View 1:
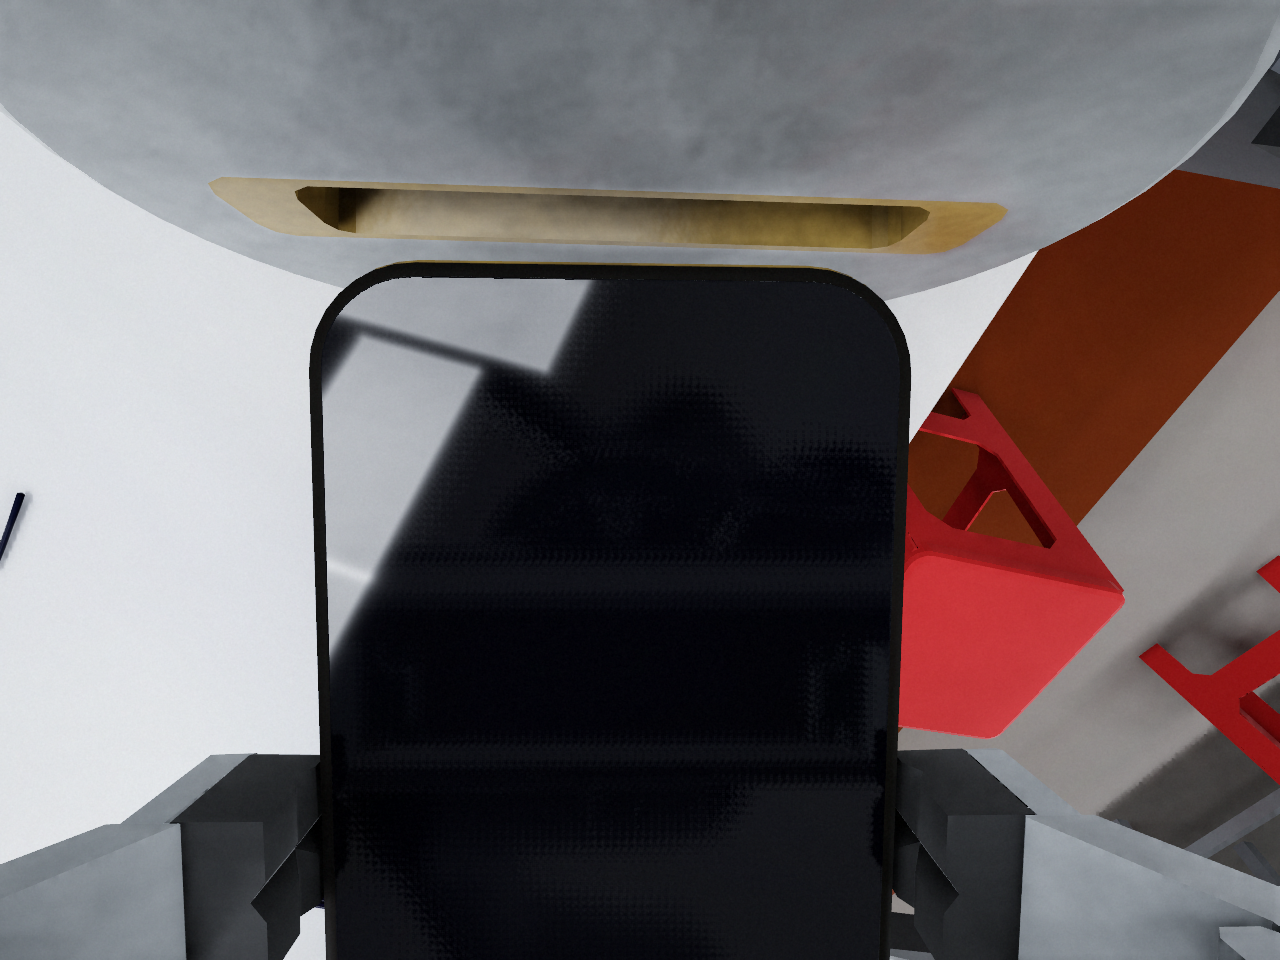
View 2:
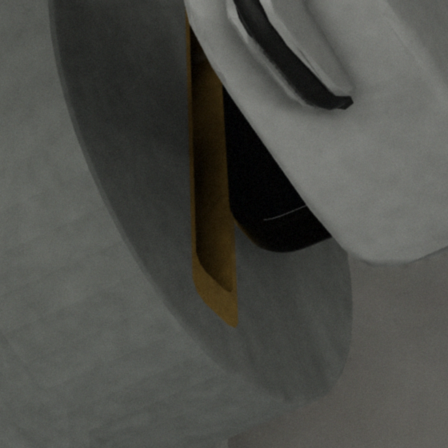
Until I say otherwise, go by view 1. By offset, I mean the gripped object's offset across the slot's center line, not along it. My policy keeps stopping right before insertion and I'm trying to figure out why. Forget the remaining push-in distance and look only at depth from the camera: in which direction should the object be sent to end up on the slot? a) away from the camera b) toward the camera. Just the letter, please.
a
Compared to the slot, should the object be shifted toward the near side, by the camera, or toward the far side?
Toward the far side, 2 mm.
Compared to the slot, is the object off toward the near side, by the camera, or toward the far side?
Toward the near side, 2 mm.
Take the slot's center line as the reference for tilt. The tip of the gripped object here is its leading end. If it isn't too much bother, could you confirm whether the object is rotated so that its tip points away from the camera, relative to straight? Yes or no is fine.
No
